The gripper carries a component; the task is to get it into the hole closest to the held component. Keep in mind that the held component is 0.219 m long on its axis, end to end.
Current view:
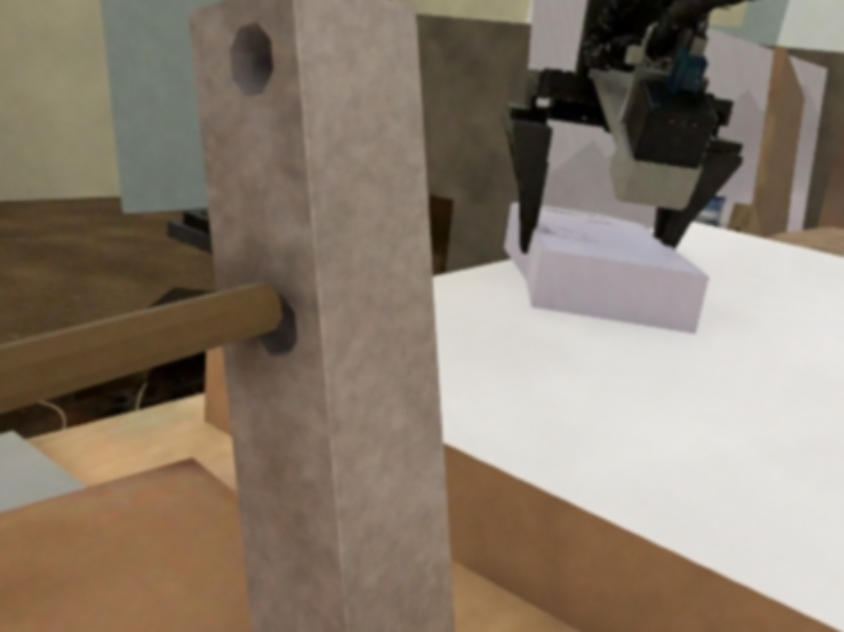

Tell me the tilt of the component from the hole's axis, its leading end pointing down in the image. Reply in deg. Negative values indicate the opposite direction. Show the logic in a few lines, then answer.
Leading end at [265, 305]
30 mm back along its center line: [97, 352]
If it were straight, that would be at [94, 336]
The difference has a component of 16.0 px down in the image
At about 6.76 px/mm, that's 16.0 / 6.76 = 2.4 mm
Its back end leans asin(2.4 / 30) = 5° that way, so its leading end points up in the image
Final answer: -5
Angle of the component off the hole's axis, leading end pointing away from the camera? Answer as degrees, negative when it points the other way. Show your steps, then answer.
Leading end at [265, 305]
30 mm back along its center line: [97, 352]
If it were straight, that would be at [94, 336]
The difference has a component of 1.4 px away from the camera
At about 3.07 px/mm, that's 1.4 / 3.07 = 0.5 mm
Its back end leans asin(0.5 / 30) = 1° that way, so its leading end points towards the camera
Final answer: -1
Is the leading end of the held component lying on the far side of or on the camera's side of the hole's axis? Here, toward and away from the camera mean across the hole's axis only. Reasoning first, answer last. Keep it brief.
Leading end at [265, 305], hole at [275, 324]
Gap along the axis ≈ 3.9 mm
Pushed straight in, it lands at [283, 302]
Its miss has a component of 12.5 px towards the camera
Scale that way ≈ 3.29 px/mm
Offset = 12.5 / 3.29 = 3.8 mm
Final answer: Camera's side
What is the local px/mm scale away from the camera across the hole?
3.2
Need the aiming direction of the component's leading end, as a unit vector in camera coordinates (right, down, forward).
[0.60, -0.21, 0.77]
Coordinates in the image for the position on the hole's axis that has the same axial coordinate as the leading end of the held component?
[257, 328]
